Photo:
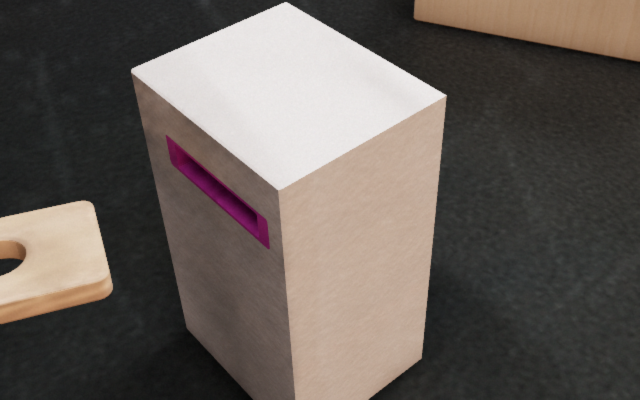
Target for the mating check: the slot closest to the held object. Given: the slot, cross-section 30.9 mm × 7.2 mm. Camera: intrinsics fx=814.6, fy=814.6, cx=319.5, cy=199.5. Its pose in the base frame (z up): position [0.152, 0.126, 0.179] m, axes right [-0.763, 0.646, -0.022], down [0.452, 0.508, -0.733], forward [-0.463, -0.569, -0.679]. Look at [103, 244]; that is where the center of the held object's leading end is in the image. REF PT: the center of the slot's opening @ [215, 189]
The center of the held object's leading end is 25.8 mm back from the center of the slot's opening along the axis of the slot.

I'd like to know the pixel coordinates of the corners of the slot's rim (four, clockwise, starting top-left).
[174, 144], [256, 214], [259, 239], [178, 168]
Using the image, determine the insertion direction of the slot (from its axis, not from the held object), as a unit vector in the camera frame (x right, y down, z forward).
[0.76, -0.45, 0.46]
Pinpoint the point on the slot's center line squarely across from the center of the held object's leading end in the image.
[110, 246]
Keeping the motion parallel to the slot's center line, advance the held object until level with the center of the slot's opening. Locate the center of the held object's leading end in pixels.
[206, 189]
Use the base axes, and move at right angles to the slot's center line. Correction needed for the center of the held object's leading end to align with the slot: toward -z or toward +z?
+z
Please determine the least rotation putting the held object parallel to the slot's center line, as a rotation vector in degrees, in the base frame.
[0, 3, 19]
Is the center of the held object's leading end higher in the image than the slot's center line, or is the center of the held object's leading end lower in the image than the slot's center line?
higher
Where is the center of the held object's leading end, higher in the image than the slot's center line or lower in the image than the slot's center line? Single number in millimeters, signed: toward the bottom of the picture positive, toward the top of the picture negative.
-1
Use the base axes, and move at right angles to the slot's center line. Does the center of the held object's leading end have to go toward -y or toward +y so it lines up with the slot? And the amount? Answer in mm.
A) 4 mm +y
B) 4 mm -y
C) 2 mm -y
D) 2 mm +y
A
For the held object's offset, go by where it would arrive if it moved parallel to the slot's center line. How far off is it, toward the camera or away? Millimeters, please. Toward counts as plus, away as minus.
-5 mm
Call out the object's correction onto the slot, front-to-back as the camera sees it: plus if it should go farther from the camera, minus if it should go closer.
-5 mm
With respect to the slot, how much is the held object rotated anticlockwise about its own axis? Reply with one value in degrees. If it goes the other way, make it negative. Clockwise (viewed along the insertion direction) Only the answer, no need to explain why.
+6
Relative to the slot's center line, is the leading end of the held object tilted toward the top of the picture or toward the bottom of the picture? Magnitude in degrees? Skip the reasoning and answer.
down, 16°
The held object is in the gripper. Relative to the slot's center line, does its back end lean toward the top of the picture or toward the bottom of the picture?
up
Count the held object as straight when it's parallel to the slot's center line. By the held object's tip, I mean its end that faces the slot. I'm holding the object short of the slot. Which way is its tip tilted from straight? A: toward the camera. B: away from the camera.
A
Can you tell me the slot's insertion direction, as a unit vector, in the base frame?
[-1.00, 0.00, 0.00]
